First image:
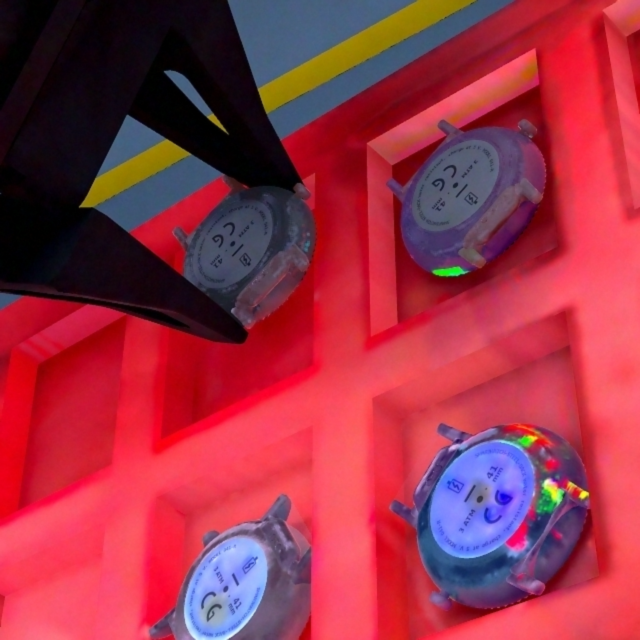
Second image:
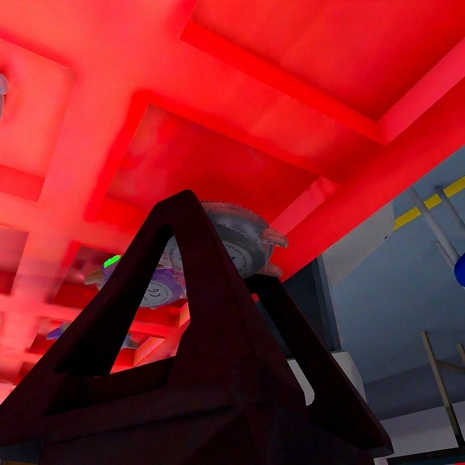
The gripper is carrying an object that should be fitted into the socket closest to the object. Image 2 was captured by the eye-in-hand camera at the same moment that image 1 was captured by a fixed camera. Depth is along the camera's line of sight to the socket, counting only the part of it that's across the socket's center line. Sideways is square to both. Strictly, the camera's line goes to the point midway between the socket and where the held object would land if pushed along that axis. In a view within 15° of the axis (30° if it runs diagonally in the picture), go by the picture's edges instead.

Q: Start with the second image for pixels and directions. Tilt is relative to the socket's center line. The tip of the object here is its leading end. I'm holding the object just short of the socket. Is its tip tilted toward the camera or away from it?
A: Toward the camera.

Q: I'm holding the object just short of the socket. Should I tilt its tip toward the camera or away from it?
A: Away from the camera.

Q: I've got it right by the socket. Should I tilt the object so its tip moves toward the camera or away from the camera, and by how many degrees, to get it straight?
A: Tip away from the camera, 2°

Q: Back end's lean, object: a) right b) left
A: b

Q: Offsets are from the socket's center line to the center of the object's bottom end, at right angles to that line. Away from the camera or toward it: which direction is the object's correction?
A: Toward the camera.
